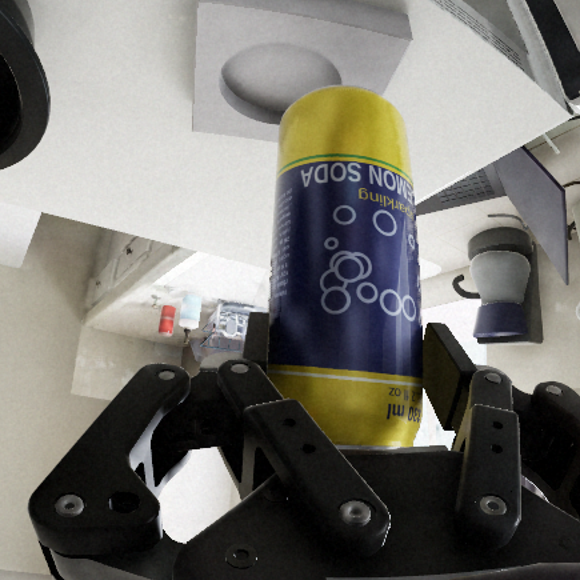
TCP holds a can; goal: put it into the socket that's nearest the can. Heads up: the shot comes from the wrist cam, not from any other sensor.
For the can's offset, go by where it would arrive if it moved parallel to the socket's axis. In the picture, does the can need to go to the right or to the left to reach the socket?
It needs to go to the left.
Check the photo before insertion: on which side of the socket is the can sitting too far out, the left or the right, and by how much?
The right, 31 mm
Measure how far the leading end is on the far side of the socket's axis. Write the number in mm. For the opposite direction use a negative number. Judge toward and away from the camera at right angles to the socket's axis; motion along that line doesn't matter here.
-6
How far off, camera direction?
6 mm too close to the camera.
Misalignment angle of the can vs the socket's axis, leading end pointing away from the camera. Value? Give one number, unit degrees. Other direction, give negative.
1
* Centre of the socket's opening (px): (280, 87)
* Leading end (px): (342, 121)
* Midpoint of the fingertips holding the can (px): (344, 338)
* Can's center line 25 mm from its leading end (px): (343, 164)
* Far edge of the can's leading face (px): (338, 154)
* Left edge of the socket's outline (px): (219, 87)
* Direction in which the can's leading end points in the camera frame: [0.09, -0.94, 0.33]
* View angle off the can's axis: 49°
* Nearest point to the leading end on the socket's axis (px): (277, 127)
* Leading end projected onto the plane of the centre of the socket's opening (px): (341, 80)
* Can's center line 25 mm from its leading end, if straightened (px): (343, 165)
